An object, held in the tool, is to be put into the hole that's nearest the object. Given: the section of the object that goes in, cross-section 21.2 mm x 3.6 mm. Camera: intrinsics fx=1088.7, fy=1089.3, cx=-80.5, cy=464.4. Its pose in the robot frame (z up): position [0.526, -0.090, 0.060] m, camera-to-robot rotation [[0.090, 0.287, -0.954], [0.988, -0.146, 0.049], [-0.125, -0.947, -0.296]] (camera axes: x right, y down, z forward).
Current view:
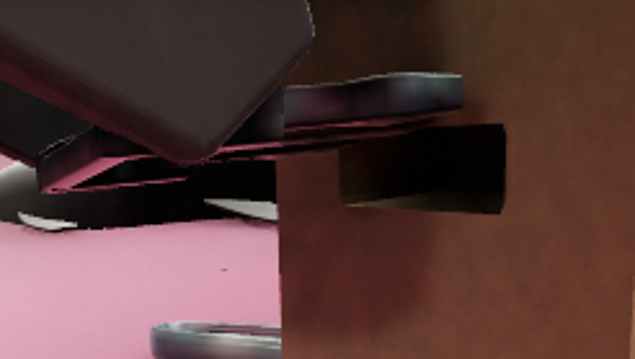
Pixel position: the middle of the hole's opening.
(413, 169)

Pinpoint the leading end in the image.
(424, 111)

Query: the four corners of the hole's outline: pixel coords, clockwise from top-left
(338, 131), (506, 122), (504, 215), (339, 205)

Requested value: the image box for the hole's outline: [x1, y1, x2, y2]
[338, 122, 506, 215]

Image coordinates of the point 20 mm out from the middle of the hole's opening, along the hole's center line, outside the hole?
(225, 197)

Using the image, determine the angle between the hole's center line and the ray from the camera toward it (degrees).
55

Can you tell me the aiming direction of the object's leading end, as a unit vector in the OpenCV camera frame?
[0.98, -0.13, 0.14]

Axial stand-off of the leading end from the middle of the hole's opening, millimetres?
0 mm

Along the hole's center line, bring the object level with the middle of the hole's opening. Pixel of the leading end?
(426, 111)

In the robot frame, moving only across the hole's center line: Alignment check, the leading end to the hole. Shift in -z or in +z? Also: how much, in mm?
5 mm -z

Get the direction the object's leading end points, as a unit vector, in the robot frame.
[-0.08, 1.00, -0.04]

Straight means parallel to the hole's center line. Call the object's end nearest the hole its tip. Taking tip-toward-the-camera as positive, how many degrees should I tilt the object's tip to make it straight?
-2 degrees

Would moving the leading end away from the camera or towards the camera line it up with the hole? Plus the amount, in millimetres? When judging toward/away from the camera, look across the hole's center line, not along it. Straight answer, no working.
2 mm away

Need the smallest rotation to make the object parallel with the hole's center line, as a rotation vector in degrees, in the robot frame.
[2, 0, 2]

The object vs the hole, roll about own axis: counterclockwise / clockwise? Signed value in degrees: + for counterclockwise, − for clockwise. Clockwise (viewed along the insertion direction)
9

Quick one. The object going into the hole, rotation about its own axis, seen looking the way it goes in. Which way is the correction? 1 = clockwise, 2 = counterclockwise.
1

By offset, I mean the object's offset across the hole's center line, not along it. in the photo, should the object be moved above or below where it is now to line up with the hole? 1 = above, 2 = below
2

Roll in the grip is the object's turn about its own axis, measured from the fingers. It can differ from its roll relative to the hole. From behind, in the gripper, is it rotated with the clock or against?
against

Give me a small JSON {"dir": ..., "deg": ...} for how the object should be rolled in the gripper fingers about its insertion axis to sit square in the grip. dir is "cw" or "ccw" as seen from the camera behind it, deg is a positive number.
{"dir": "cw", "deg": 2}
